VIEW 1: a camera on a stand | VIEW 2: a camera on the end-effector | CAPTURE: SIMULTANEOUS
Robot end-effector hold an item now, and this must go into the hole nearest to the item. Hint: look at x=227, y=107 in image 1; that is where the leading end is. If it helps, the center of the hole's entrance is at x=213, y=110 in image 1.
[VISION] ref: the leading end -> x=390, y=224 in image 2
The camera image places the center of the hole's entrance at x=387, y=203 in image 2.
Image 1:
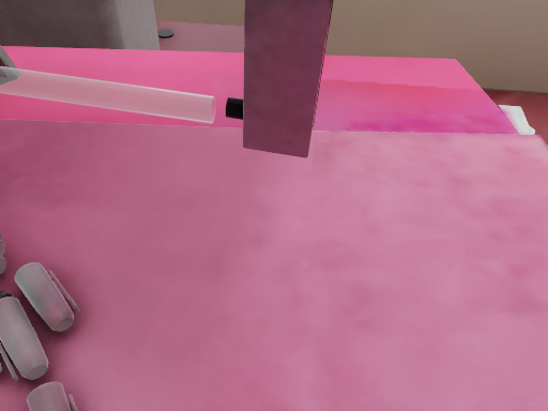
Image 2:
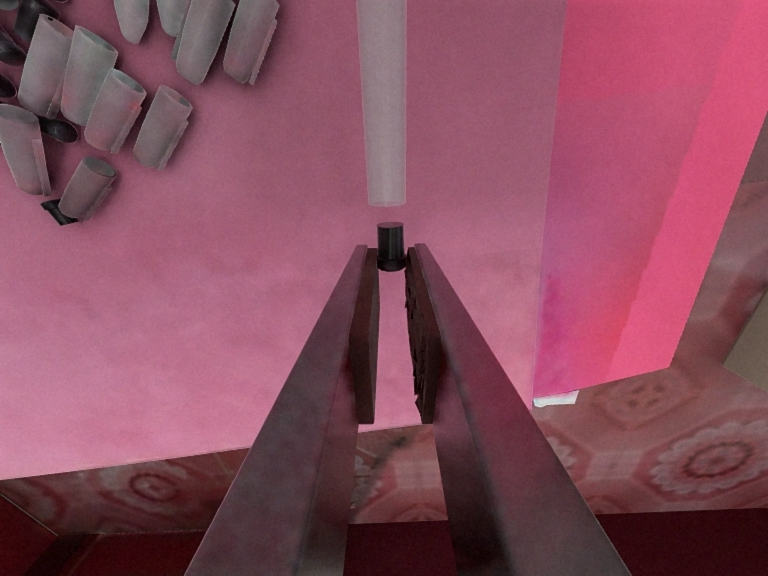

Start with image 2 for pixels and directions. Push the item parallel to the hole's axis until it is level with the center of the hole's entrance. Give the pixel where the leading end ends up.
x=389, y=204
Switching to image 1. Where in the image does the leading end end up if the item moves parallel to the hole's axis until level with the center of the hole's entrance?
x=213, y=105
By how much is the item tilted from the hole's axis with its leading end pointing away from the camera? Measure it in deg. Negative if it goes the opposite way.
0
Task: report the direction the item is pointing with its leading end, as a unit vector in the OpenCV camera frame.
[-0.99, -0.14, 0.07]
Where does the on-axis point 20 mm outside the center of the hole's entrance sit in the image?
x=269, y=118
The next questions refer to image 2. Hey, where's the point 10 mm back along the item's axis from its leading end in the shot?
x=391, y=260
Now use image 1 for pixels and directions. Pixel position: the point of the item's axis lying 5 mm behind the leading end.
x=241, y=109
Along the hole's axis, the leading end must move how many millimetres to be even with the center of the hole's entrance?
5 mm
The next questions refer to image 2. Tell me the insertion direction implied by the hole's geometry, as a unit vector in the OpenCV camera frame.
[-0.04, -0.89, -0.46]
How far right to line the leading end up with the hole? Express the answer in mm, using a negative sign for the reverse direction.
-1
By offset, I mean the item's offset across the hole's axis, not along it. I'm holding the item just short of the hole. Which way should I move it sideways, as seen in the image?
Left.
